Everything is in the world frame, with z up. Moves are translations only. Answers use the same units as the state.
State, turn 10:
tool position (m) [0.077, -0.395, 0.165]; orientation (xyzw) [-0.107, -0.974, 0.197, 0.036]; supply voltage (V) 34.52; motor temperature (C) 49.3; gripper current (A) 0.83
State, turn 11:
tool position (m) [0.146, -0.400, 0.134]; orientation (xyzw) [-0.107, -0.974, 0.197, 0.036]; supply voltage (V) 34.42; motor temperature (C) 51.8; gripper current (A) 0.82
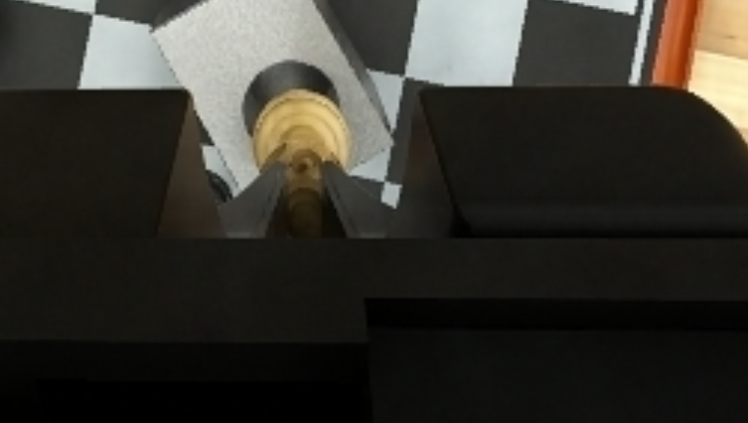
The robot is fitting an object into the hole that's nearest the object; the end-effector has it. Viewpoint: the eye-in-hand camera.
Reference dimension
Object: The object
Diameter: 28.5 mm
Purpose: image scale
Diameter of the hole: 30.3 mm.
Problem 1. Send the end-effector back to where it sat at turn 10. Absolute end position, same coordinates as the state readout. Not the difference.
[0.077, -0.395, 0.165]
